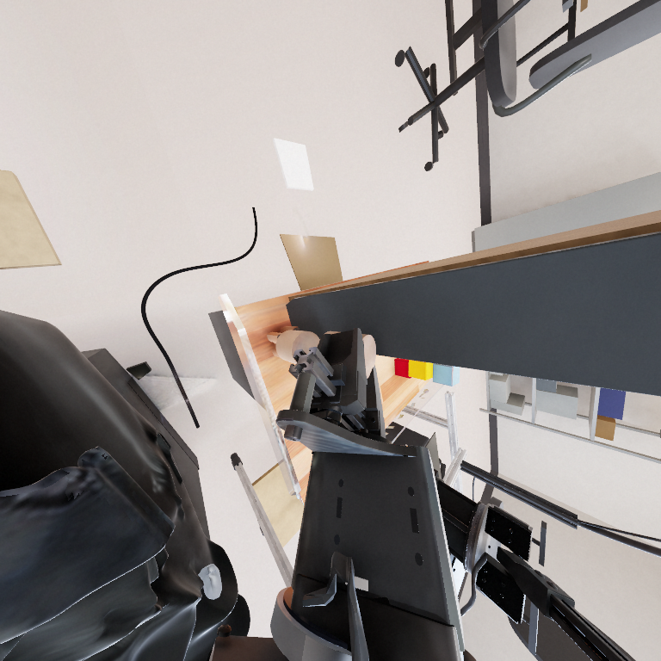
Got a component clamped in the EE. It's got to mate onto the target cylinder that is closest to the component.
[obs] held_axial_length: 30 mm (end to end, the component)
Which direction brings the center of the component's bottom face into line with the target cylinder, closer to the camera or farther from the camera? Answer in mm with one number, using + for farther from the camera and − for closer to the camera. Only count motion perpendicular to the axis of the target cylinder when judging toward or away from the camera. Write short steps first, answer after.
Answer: Leading end at (328, 351), target cylinder at (307, 349)
Gap along the axis ≈ 27.5 mm
Pushed straight on, it lands at (308, 346)
Its miss has a component of 0.2 px farther from the camera
Scale that way ≈ 1.01 px/mm
Offset = 0.2 / 1.01 = 0.2 mm
Answer: -0.2
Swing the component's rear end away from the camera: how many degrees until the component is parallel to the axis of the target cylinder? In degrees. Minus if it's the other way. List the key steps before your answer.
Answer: If it were straight, the component would be seen about 40° from end-on
It's seen about 55° from end-on
Its rear end leans 55 - 40 = 15° farther from the camera, so its leading end points closer to the camera
Answer: -15
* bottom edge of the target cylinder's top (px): (303, 366)
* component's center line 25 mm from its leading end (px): (360, 356)
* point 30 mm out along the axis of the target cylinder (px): (330, 353)
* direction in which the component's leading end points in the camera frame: [-0.81, -0.07, 0.58]
